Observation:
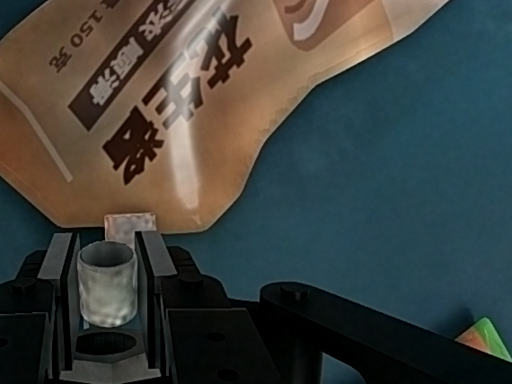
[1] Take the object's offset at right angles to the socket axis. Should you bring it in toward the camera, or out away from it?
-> In toward the camera
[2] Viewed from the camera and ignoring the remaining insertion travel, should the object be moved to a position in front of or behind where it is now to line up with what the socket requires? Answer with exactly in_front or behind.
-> in_front
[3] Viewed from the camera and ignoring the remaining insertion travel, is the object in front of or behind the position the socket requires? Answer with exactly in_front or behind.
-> behind
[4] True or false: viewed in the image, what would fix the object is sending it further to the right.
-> False
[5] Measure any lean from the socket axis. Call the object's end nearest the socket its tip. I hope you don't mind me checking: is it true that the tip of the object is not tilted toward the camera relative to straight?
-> Yes
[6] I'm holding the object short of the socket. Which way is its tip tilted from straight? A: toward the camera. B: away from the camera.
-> B
